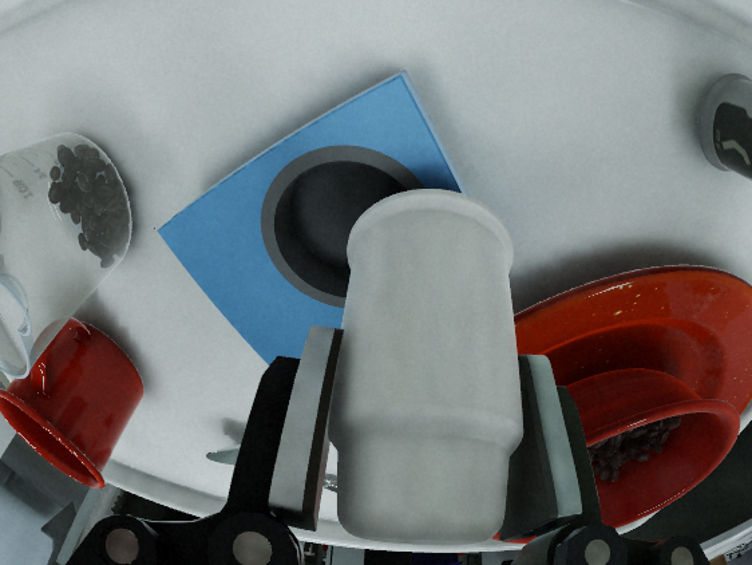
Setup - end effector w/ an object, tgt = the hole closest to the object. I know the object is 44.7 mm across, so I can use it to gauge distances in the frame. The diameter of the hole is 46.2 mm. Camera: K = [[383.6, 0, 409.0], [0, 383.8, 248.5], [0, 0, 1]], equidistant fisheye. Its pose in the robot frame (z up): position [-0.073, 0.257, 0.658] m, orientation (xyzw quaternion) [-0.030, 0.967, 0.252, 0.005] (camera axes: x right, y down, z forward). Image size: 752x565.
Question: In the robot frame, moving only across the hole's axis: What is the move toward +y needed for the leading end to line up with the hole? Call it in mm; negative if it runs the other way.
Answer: 1
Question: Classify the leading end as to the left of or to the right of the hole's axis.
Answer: Right
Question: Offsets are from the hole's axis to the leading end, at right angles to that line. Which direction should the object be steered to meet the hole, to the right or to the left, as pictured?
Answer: It should be steered to the left.
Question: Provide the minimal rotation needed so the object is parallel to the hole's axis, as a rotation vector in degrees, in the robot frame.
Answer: [15, -1, 0]
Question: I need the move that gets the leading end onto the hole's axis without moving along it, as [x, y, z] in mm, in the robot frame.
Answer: [24.5, 1.2, 0.0]
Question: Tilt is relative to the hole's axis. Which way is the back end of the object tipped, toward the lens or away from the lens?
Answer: Away from the lens
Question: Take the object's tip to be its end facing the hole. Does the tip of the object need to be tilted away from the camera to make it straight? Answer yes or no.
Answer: yes
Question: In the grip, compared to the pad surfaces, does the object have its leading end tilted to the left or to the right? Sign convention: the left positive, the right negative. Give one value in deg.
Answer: -0.6
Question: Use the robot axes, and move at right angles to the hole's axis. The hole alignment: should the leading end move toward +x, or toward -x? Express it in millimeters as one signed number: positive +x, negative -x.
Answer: 24
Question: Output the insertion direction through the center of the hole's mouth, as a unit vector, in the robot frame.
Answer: [0.00, 0.00, -1.00]
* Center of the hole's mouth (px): (347, 235)
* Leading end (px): (430, 254)
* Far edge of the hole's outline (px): (341, 297)
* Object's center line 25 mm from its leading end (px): (428, 331)
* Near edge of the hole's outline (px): (355, 161)
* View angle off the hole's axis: 29.1 degrees
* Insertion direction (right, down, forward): [0.03, -0.49, 0.87]
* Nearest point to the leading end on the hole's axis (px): (341, 253)
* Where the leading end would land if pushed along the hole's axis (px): (429, 236)
